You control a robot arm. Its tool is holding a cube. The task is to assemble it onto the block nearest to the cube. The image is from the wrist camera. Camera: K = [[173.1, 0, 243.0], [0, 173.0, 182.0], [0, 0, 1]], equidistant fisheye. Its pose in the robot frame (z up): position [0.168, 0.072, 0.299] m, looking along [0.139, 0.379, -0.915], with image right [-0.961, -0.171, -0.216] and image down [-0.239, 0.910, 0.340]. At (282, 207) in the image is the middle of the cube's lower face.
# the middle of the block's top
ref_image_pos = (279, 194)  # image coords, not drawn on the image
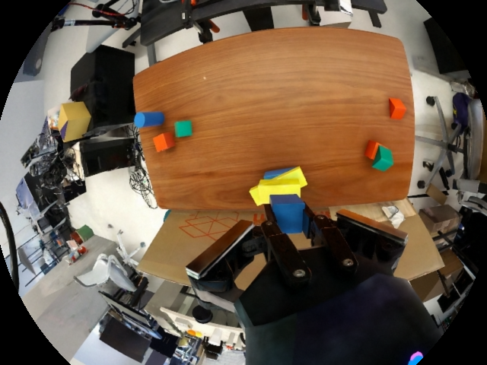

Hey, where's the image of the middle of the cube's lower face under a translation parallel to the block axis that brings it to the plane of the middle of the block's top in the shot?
(283, 185)

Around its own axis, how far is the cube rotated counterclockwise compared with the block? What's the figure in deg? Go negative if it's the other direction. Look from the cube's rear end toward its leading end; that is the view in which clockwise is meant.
-4

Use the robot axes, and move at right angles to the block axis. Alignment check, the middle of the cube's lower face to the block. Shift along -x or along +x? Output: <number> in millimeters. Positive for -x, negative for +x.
-1.7

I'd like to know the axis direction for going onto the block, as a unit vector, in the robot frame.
[0.00, 0.00, -1.00]

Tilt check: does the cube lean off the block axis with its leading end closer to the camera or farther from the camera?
farther

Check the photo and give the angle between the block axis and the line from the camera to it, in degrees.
24°

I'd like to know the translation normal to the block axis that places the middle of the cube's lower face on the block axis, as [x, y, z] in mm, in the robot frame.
[1.7, 14.6, 0.0]

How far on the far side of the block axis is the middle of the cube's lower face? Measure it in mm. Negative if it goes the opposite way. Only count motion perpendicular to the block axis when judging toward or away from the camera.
-13.9

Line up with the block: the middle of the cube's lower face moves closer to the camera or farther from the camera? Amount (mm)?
farther, 13.9 mm

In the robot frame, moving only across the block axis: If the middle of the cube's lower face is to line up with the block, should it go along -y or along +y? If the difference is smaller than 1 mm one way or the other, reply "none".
+y

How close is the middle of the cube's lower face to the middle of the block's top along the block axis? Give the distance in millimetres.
Can't tell exactly from this far: about 49 to 74 mm. A closer look would settle it.

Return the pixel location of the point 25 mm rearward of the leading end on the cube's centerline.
(287, 217)

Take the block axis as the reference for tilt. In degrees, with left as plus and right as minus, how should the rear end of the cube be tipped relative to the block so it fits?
+11°
